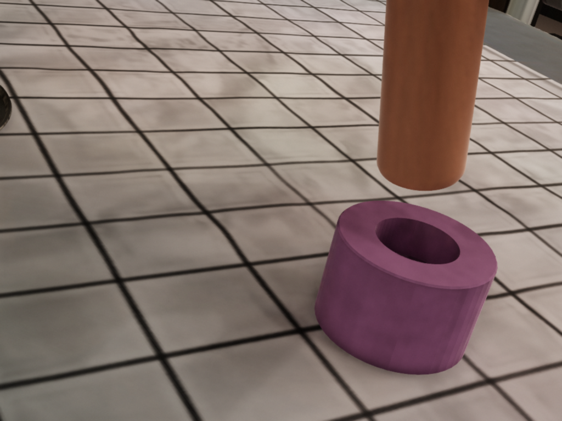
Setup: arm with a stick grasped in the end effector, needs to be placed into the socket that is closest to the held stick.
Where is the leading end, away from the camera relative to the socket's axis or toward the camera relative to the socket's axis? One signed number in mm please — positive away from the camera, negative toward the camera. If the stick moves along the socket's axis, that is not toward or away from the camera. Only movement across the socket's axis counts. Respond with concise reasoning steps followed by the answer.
Leading end at (420, 168), socket at (417, 240)
Gap along the axis ≈ 25.9 mm
Pushed straight in, it lands at (396, 242)
Its miss has a component of 8.9 px toward the camera
Scale that way ≈ 1.44 px/mm
Offset = 8.9 / 1.44 = 6.2 mm
So: -6.2
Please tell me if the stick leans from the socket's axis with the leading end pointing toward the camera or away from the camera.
away
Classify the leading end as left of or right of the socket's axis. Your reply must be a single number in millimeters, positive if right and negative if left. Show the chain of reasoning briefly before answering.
Leading end at (420, 168), socket at (417, 240)
Gap along the axis ≈ 25.9 mm
Pushed straight in, it lands at (396, 242)
Its miss has a component of 19.2 px left
Scale that way ≈ 3.22 px/mm
Offset = 19.2 / 3.22 = 6.0 mm
So: -6.0
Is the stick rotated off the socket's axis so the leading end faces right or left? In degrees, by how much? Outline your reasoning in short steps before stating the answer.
Leading end at (420, 168)
50 mm back along its center line: (437, 7)
If it were straight, that would be at (473, 2)
The difference has a component of 31.7 px left
At about 3.83 px/mm, that's 31.7 / 3.83 = 8.3 mm
Its rear end leans asin(8.3 / 50) = 10° that way, so its leading end points right
So: right, 10 degrees
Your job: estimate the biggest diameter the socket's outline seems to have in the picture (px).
88 px
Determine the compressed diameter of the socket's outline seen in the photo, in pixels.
39 px
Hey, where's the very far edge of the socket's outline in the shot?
(423, 222)
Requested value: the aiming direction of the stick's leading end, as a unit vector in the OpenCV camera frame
[0.02, 0.81, 0.59]
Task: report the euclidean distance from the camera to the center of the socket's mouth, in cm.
25.3 cm
